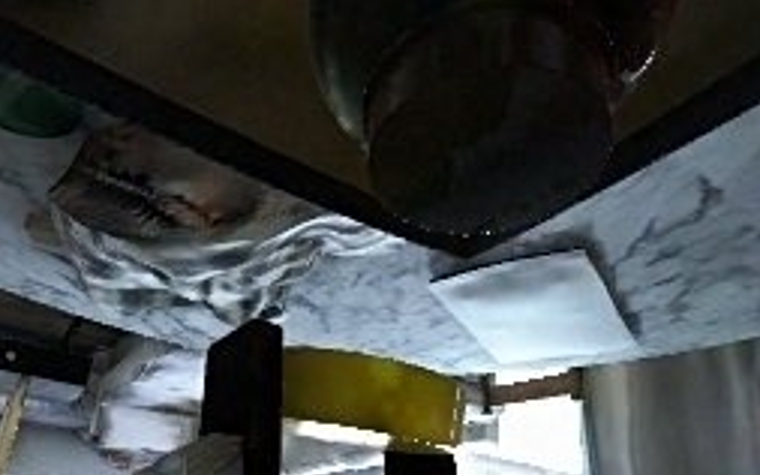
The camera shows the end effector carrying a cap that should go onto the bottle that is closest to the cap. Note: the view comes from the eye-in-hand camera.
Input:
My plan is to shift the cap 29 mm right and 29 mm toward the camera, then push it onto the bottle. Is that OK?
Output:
No. Swing the cap's back end 7° right and 5° toward the camera, pivoting on its leading end. Then make that move, and push it straight on.

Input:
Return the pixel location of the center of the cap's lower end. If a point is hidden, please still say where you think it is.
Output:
(353, 378)

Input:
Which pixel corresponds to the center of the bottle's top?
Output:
(482, 170)

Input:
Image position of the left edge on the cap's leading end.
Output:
(248, 364)

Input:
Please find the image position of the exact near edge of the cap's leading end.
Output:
(337, 347)

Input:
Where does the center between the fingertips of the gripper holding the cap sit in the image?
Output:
(339, 353)

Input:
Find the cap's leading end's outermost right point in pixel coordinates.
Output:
(467, 394)

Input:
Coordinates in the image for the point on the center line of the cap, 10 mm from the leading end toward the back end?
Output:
(347, 417)

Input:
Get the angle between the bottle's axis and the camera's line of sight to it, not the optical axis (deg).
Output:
51

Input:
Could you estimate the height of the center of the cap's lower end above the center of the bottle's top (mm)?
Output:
39

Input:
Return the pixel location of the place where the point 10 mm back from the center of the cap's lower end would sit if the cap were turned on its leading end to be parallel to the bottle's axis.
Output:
(351, 416)

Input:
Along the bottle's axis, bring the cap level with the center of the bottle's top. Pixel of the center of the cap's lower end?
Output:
(361, 246)
